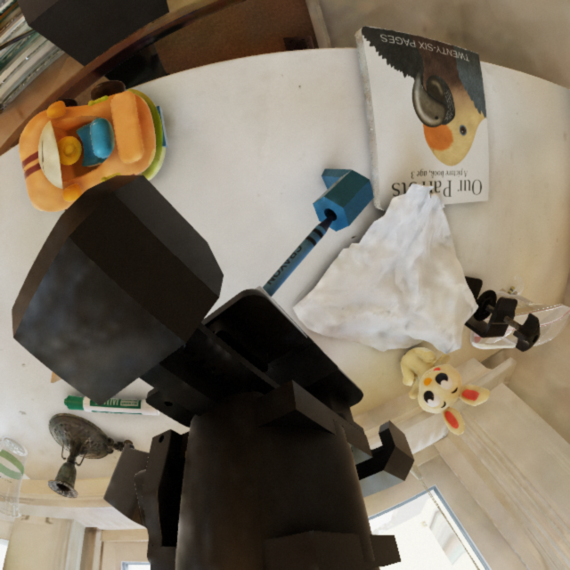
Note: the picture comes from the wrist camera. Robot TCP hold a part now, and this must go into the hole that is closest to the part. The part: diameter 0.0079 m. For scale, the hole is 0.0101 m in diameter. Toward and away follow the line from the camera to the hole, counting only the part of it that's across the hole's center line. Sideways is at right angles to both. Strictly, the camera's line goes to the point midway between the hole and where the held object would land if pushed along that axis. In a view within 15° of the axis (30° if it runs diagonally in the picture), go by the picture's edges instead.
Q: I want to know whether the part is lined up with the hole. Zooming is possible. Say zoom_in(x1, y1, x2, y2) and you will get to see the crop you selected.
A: zoom_in(270, 180, 370, 280)
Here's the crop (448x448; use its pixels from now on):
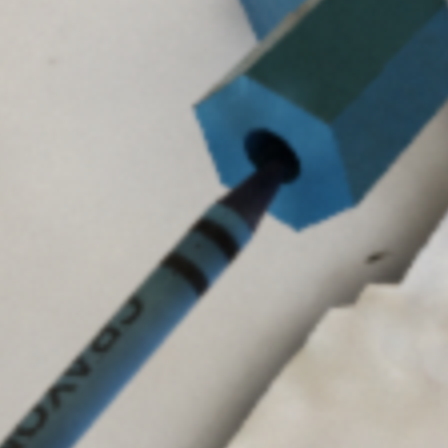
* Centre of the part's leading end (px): (279, 167)
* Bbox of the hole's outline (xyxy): [243, 128, 300, 183]
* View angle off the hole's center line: 52°
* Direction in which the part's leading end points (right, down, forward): [0.63, -0.74, 0.23]
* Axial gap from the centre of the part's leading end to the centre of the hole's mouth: 0.4 mm
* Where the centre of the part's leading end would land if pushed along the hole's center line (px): (280, 165)
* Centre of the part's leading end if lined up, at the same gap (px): (270, 158)
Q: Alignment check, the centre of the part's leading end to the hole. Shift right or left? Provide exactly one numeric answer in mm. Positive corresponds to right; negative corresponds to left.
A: -1.9
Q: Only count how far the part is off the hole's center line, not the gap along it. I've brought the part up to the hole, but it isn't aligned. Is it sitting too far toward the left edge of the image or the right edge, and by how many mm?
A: The right edge, 1.9 mm
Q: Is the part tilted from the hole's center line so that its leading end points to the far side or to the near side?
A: Near side
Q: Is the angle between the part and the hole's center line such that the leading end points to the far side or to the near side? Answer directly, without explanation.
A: Near side
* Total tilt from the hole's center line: 9°
